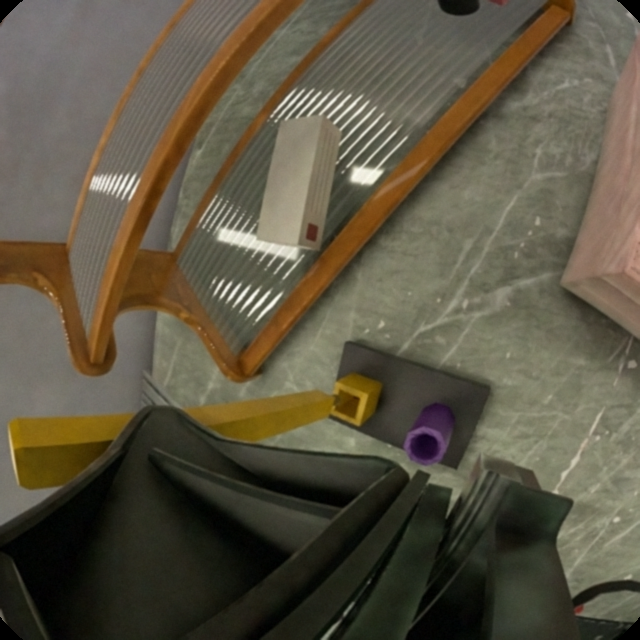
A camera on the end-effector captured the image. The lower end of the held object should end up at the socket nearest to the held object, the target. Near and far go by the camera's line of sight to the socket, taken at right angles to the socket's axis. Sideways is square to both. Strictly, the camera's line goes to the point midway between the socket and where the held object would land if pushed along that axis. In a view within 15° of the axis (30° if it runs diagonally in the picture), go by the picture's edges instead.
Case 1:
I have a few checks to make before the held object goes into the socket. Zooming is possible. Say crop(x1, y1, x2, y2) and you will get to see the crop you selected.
crop(290, 350, 390, 450)
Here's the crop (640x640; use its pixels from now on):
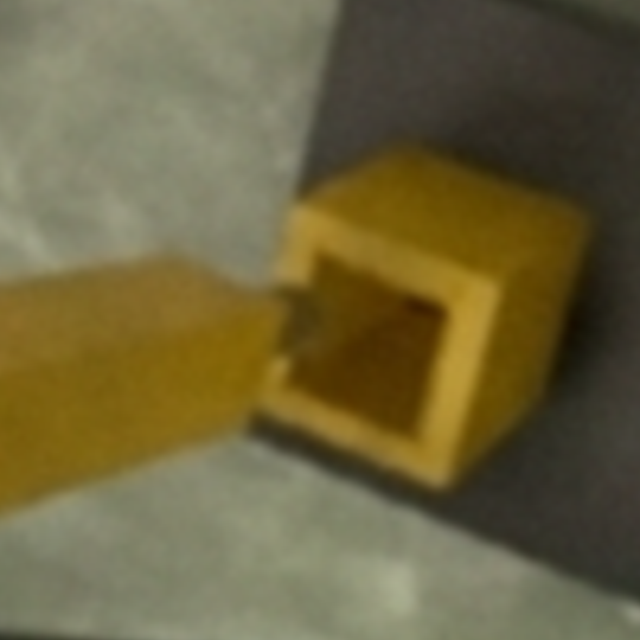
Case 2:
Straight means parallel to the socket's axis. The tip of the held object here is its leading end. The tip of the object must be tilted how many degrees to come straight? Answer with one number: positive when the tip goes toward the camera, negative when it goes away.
+8°
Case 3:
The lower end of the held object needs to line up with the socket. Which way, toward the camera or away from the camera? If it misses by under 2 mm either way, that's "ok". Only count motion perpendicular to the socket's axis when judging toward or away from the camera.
Toward
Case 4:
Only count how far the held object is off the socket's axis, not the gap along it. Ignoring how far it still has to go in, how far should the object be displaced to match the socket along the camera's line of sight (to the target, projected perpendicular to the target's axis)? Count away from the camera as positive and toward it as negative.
-3.1 mm
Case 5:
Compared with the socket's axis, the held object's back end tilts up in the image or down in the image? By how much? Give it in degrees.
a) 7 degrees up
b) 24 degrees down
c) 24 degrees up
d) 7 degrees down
a
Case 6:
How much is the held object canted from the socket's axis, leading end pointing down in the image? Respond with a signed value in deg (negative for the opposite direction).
7
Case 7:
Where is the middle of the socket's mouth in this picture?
(368, 346)
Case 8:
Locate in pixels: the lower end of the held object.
(302, 315)
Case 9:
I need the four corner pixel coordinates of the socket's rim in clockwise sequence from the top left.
(318, 252), (454, 306), (417, 440), (286, 383)
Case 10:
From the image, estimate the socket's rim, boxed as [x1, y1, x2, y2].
[286, 252, 454, 440]
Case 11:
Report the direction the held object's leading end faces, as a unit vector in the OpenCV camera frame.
[0.47, 0.12, 0.87]
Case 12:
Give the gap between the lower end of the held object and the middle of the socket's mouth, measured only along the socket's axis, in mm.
2.7 mm
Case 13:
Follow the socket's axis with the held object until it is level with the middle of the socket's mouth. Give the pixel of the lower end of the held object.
(313, 308)
